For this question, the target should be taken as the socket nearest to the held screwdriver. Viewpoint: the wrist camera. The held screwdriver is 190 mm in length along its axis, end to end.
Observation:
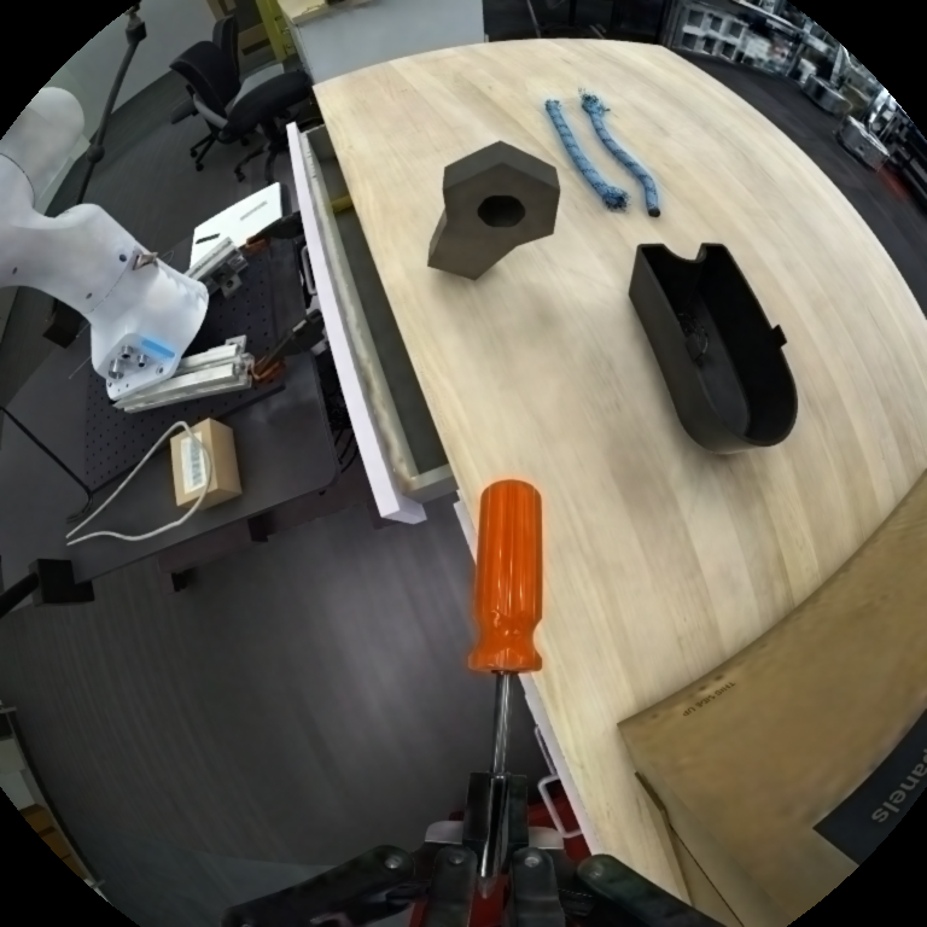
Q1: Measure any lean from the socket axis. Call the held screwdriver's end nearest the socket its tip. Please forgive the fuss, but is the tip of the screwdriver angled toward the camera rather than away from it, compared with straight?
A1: No
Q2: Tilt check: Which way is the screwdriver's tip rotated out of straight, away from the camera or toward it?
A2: The tip is rotated 23° away from the camera.
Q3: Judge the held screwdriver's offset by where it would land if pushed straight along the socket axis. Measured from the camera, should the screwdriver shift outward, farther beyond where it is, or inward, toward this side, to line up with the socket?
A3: Outward
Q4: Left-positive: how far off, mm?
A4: -2.4 mm
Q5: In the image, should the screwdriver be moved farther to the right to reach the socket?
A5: No
